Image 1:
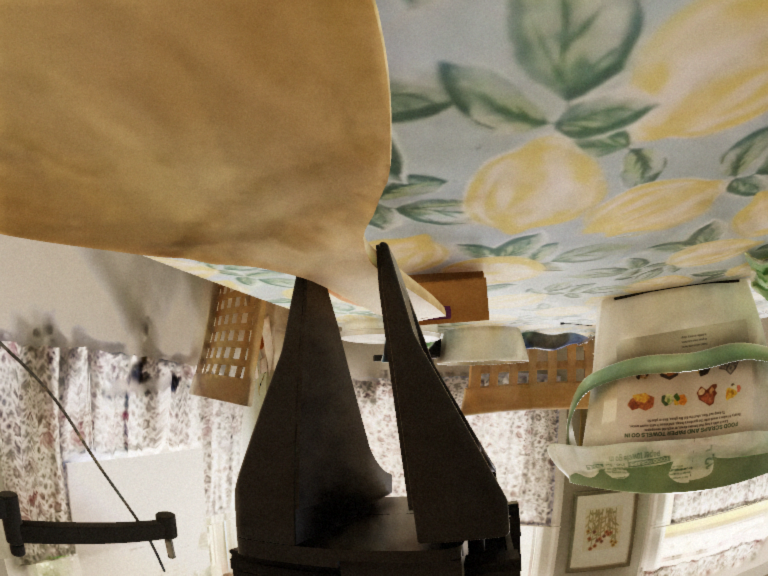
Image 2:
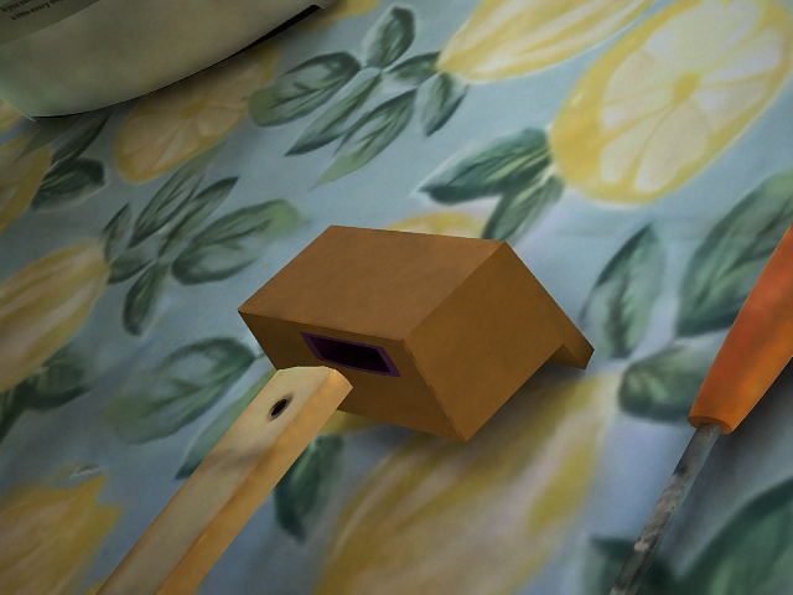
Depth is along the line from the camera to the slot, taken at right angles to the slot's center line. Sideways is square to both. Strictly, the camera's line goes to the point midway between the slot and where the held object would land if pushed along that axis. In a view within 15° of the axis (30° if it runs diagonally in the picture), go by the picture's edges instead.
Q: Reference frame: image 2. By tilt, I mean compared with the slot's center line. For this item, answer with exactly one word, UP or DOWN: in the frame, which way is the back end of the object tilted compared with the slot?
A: DOWN
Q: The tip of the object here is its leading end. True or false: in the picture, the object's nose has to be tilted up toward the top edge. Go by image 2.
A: False
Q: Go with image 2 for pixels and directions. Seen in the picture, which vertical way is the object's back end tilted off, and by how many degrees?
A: Down, 7°
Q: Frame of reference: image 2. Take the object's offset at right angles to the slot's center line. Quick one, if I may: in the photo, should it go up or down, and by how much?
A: Down, 1.6 mm
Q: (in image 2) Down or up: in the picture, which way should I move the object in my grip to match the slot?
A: down
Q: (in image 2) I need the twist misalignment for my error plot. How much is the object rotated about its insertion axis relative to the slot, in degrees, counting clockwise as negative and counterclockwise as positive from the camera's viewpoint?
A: 7°
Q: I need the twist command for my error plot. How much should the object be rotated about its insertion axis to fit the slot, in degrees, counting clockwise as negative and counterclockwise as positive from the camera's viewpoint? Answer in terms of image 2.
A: -7°
